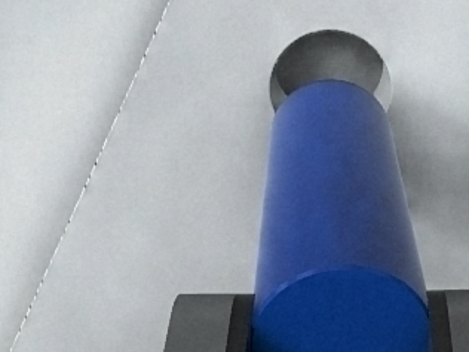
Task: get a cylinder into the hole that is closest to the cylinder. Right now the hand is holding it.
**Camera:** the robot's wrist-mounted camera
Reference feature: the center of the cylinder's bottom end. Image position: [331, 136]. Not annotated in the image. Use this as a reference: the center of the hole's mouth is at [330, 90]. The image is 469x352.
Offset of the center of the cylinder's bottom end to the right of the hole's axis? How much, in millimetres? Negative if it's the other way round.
0

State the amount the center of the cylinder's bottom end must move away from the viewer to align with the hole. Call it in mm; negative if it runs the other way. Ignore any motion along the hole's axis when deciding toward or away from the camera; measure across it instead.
-3

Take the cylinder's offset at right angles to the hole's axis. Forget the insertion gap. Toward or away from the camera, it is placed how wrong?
Too far away from the camera

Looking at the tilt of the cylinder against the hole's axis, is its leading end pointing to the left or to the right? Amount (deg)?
0°
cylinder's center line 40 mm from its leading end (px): [340, 292]
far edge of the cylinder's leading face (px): [334, 191]
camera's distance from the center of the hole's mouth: 12.7 cm
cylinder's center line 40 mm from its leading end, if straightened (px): [341, 289]
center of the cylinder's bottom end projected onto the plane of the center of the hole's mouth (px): [329, 112]
